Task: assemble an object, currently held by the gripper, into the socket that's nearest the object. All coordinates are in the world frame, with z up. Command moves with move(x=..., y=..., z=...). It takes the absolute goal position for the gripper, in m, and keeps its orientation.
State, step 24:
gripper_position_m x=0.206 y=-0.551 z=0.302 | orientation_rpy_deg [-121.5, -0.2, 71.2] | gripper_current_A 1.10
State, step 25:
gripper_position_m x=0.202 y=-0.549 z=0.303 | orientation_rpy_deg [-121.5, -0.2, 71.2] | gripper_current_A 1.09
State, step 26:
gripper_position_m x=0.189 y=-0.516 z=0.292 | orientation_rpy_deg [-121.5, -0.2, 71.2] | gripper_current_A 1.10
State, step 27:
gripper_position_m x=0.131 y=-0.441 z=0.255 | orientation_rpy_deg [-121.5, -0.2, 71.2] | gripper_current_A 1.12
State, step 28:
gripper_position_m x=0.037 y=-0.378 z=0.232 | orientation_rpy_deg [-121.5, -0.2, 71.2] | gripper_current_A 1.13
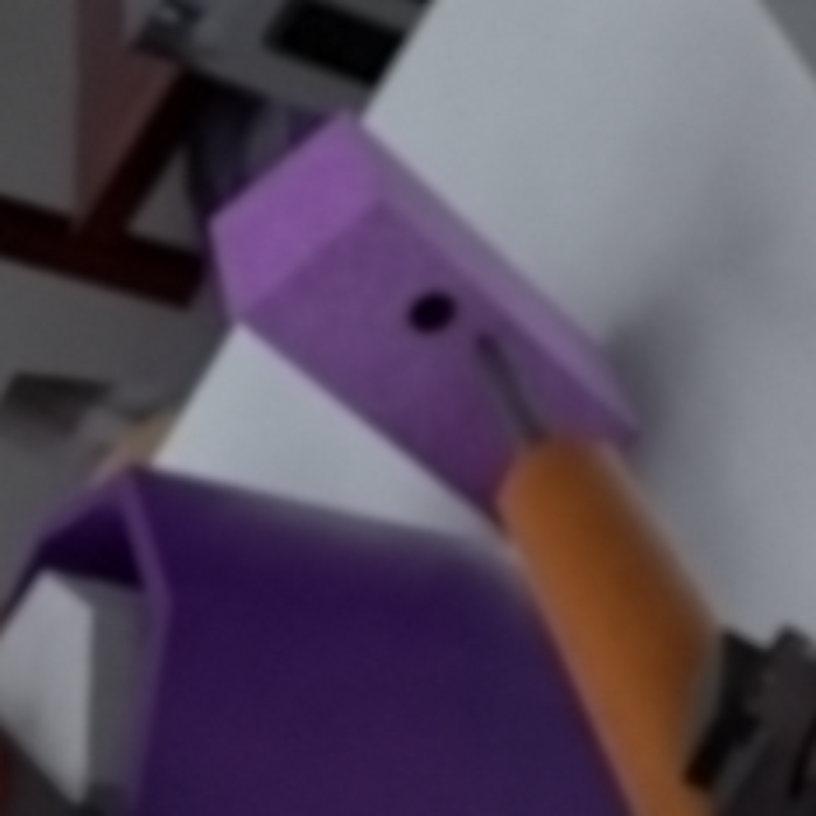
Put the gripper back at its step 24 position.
move(x=0.206, y=-0.551, z=0.302)

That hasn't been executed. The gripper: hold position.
move(x=0.037, y=-0.378, z=0.232)
